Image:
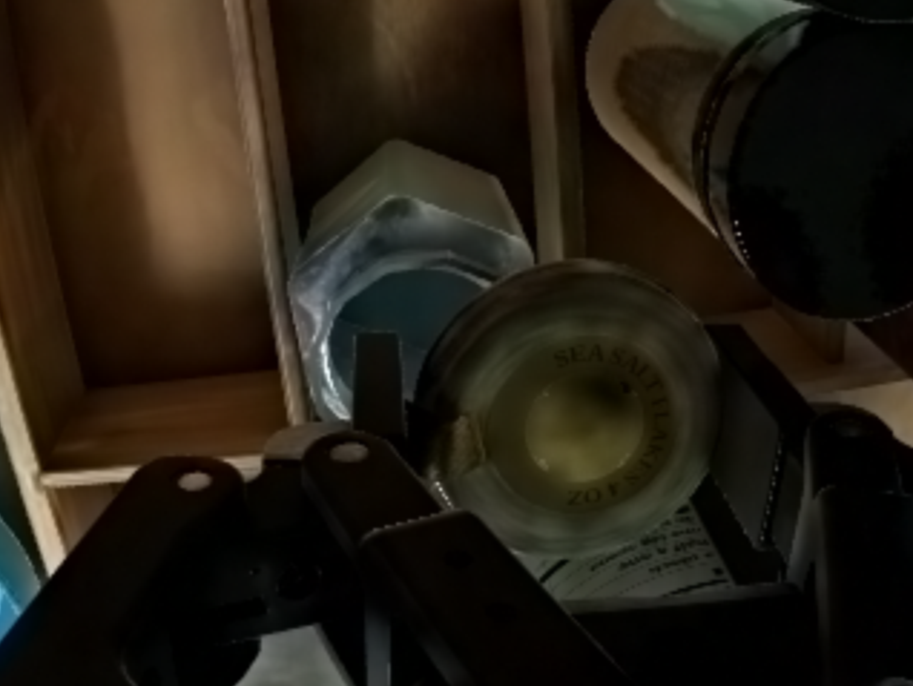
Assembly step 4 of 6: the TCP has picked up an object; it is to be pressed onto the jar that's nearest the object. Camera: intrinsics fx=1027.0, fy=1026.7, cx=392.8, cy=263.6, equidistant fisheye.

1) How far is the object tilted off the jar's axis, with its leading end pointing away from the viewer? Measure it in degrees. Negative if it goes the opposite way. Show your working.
If it were straight, the object would be seen about 30° from end-on
It's seen about 27° from end-on
Its rear end leans 30 - 27 = 3° toward the viewer, so its leading end points away from the viewer
Answer: 3
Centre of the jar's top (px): x=429, y=372
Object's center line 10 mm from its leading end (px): x=582, y=436
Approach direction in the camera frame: [-0.04, -0.33, 0.94]
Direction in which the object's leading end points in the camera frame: [-0.04, -0.27, 0.96]
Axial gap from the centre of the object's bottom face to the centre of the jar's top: 25.5 mm
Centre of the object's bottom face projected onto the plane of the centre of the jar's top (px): x=542, y=345
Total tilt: 4°
